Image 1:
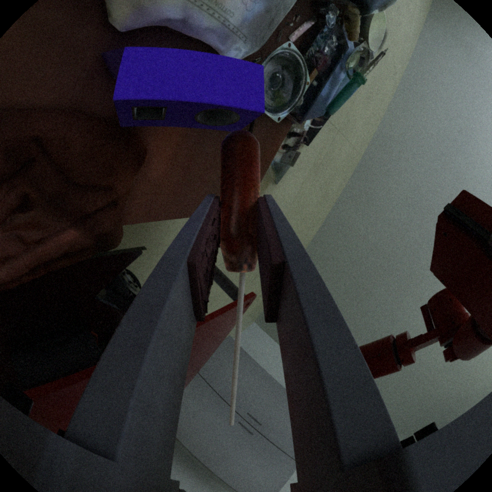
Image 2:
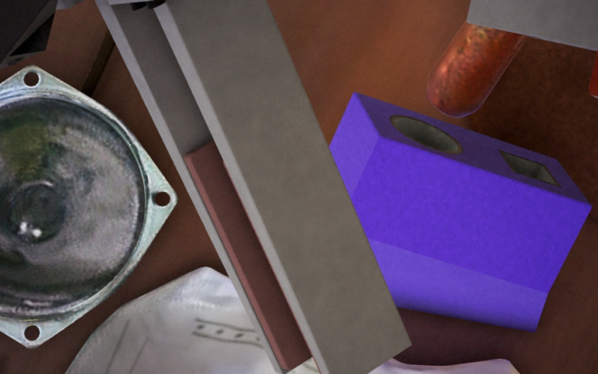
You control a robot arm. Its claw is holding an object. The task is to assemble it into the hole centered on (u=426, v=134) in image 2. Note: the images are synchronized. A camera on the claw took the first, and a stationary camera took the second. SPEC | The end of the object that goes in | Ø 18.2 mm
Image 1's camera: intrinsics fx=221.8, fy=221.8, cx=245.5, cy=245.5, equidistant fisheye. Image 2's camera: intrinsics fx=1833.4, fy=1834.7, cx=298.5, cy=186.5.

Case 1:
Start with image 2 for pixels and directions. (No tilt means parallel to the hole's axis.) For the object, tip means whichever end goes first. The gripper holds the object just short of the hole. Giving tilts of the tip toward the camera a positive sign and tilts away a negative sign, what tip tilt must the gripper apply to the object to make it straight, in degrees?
+7.5°

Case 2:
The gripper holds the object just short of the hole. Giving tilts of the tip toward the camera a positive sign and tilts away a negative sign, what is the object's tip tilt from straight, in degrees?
-7.5°

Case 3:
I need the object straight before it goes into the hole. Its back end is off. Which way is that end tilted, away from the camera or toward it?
Toward the camera.

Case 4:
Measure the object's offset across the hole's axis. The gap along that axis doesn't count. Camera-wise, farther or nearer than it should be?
Nearer

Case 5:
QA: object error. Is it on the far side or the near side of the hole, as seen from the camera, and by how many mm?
Near side, 19.0 mm

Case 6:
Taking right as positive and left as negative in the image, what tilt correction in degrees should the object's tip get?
8.9°
